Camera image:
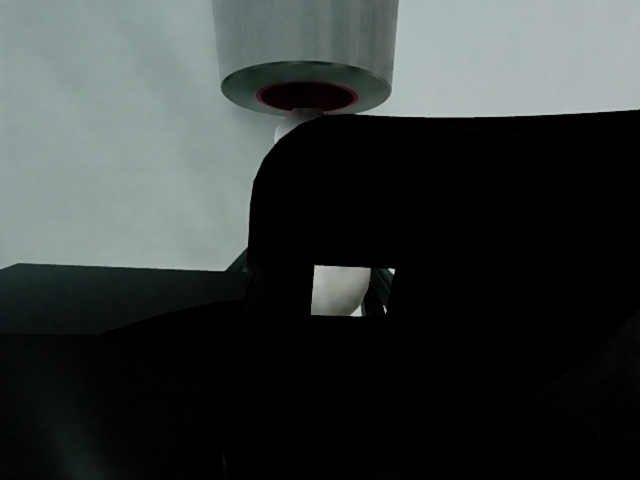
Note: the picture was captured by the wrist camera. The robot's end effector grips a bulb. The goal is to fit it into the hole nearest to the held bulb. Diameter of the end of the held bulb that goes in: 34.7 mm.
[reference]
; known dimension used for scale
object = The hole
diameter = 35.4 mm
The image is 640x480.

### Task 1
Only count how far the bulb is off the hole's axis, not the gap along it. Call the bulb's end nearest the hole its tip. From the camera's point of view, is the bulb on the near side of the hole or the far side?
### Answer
The near side.
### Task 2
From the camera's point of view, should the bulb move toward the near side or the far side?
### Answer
Toward the far side.
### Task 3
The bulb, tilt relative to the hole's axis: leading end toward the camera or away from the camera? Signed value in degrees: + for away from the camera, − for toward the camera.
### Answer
-14
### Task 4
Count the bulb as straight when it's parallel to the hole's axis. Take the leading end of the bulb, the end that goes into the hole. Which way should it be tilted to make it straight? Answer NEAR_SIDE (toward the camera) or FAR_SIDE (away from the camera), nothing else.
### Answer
FAR_SIDE
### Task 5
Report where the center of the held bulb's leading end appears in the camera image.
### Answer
[306, 107]
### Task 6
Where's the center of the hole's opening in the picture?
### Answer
[307, 100]
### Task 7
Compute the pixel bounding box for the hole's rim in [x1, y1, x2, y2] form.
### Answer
[260, 82, 353, 111]
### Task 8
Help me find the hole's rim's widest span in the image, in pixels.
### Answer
93
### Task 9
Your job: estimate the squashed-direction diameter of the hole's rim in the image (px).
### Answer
29
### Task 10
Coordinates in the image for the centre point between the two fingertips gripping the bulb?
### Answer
[309, 257]
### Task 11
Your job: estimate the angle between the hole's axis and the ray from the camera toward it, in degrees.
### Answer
75
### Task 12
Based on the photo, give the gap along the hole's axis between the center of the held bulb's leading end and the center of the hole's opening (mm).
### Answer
3.6
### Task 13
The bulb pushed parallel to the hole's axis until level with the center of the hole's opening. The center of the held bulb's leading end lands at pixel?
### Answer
[306, 97]
